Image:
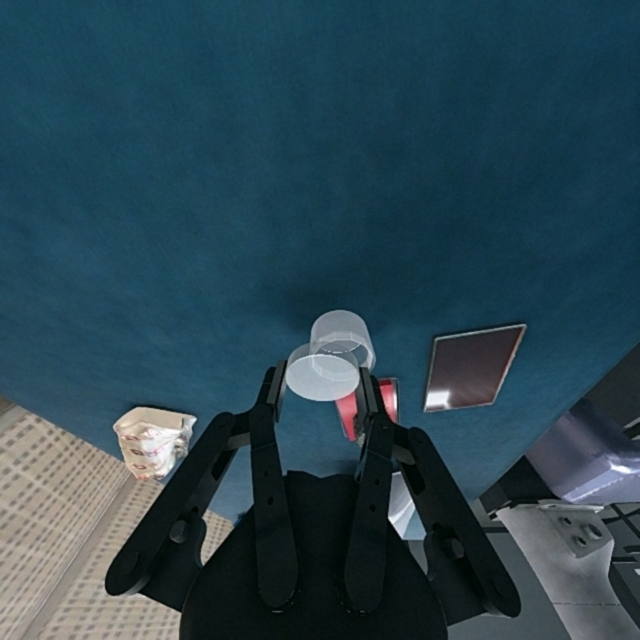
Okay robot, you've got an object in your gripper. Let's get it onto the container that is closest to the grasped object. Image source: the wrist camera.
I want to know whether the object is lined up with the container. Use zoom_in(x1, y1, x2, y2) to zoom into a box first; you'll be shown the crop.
zoom_in(240, 270, 400, 430)
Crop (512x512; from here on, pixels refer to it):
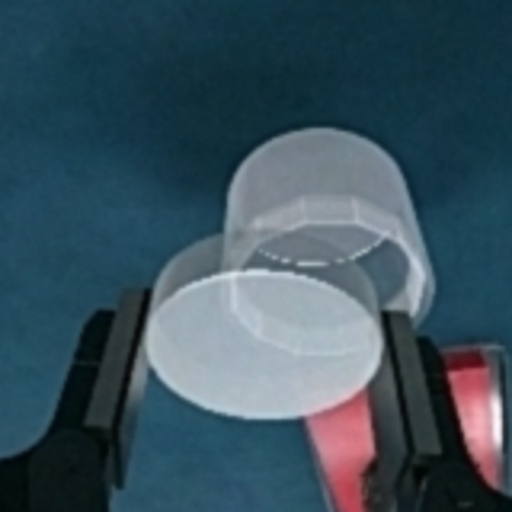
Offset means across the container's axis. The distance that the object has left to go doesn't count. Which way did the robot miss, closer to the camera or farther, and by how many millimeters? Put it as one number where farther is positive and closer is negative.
+2.1 mm
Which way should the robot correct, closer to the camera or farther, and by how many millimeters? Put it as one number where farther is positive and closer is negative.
-2.1 mm
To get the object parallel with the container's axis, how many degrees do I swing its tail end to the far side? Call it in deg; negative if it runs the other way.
-1
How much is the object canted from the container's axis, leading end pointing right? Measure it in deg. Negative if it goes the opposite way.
1
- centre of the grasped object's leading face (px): (264, 311)
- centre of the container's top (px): (326, 293)
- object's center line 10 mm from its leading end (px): (263, 345)
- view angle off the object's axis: 50°
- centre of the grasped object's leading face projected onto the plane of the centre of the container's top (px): (264, 301)
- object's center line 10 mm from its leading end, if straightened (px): (264, 345)
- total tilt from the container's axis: 2°
